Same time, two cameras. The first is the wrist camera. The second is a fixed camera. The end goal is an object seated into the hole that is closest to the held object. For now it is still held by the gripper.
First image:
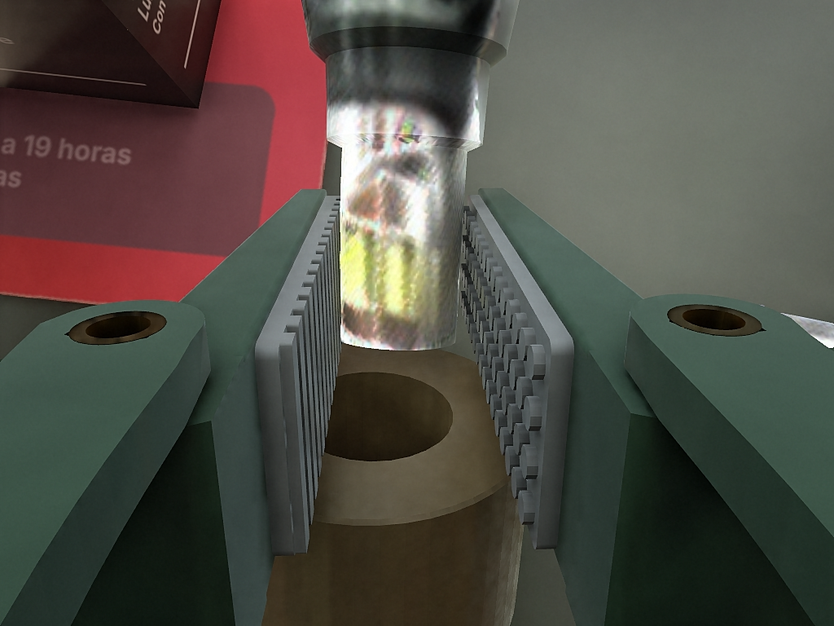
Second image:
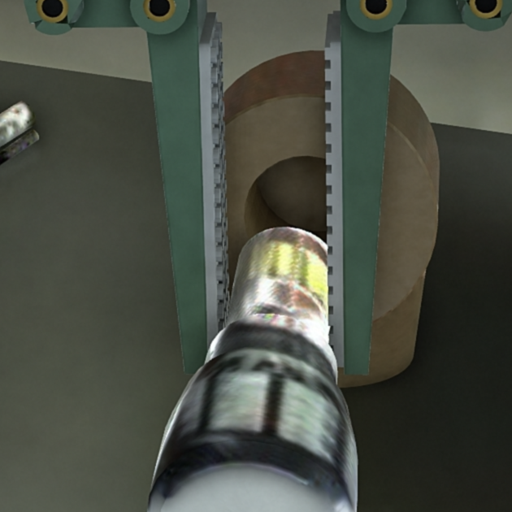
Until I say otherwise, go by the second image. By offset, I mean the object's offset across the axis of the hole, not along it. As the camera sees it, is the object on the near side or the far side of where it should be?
the far side
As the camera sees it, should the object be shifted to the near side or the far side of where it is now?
the near side
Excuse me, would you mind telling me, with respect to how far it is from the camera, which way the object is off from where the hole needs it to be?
Too far from the camera
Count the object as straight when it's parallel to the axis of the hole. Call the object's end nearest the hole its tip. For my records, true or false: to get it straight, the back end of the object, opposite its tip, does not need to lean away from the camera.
True
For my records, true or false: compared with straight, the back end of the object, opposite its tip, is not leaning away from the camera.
False
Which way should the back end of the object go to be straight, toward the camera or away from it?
Toward the camera, by 17°.
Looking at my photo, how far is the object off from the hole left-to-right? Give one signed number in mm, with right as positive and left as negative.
-2.3 mm
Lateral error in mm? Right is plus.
-2.3 mm
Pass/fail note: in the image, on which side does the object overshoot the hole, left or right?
Left
